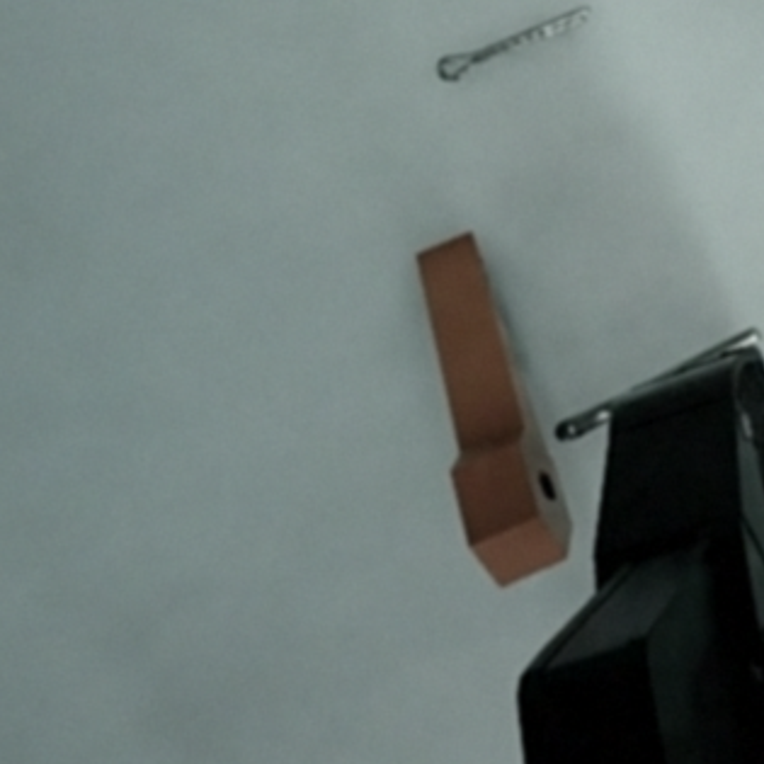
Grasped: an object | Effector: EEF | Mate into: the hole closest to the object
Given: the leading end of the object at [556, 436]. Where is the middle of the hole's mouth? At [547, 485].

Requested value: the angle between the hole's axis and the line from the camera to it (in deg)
77.2 degrees

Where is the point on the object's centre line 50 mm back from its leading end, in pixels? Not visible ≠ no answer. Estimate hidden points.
[746, 340]

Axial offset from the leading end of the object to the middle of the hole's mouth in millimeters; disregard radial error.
5 mm

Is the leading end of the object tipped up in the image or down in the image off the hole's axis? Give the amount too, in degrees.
down, 3.2 degrees

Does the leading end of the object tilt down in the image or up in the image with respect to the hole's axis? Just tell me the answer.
down

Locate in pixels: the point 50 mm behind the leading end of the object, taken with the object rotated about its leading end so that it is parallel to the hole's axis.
[751, 351]

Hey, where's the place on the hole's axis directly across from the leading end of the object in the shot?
[568, 476]

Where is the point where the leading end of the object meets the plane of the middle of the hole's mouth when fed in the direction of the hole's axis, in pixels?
[535, 445]

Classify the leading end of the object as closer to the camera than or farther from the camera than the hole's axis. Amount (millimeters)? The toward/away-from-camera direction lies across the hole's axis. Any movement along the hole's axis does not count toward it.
Can't tell exactly from this view: somewhere between 3 mm closer and 8 mm farther. A closer look or another angle would help.
